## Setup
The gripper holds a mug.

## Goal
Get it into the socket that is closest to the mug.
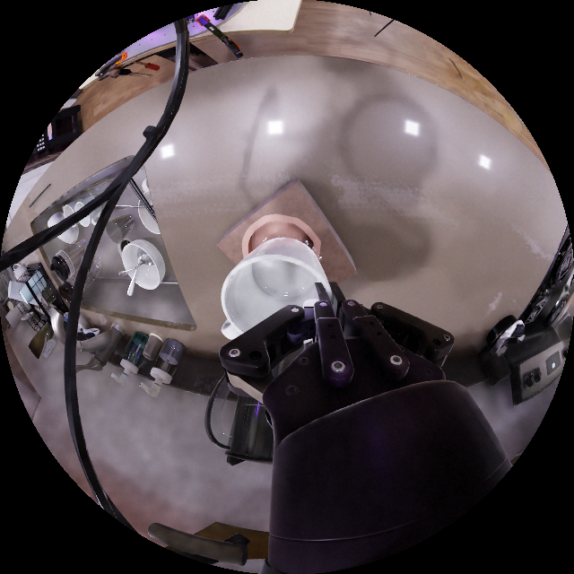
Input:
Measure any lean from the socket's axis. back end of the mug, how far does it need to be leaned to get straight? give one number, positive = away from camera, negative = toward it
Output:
+8°
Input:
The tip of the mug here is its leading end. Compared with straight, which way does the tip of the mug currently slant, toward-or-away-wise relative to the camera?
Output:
Away from the camera
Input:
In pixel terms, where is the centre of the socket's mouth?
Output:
[280, 252]
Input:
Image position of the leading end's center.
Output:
[285, 269]
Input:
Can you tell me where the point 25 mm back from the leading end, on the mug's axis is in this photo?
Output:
[282, 280]
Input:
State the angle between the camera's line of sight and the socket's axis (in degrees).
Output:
30
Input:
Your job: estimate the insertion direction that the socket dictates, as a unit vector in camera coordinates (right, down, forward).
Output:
[0.08, -0.63, 0.77]
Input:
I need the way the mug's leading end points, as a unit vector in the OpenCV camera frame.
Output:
[0.08, -0.52, 0.85]
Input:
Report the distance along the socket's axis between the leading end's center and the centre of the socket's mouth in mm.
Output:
32.9 mm
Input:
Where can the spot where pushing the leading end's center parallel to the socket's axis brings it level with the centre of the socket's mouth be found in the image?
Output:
[287, 254]
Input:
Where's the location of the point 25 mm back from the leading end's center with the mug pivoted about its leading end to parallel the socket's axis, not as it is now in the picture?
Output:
[282, 283]
